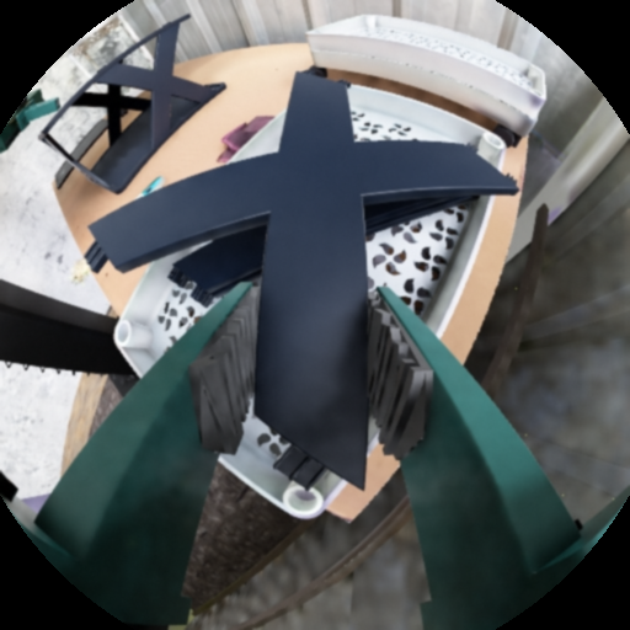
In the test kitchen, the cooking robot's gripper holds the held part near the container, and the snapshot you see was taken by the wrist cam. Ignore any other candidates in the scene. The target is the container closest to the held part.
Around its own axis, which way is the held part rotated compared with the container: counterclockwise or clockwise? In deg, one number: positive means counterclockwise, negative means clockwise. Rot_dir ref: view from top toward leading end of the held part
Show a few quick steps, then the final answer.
Across its leading end, its midline runs from (202, 130) to (477, 299)
Matched to the container, that would run from (193, 137) to (482, 287)
So it's rolled about 5° clockwise
Answer: -5
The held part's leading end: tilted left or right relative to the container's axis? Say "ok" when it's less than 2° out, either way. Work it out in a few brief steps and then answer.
Leading end at (316, 182)
10 mm back along its center line: (317, 165)
If it were straight, that would be at (311, 165)
The difference has a component of 5.2 px right
At about 2.74 px/mm, that's 5.2 / 2.74 = 1.9 mm
Its top leans asin(1.9 / 10) = 11° that way, so its leading end points left
Answer: Left
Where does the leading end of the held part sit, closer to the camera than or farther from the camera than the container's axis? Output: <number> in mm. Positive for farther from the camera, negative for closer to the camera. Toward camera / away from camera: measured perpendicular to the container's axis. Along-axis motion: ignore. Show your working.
Leading end at (316, 182), container at (320, 204)
Gap along the axis ≈ 35.9 mm
Pushed straight in, it lands at (327, 229)
Its miss has a component of 25.3 px closer to the camera
Scale that way ≈ 1.48 px/mm
Offset = 25.3 / 1.48 = 17.1 mm
Answer: -17.1
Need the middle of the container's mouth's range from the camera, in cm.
14.2 cm
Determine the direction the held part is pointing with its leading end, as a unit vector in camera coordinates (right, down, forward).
[-0.03, 0.23, 0.97]
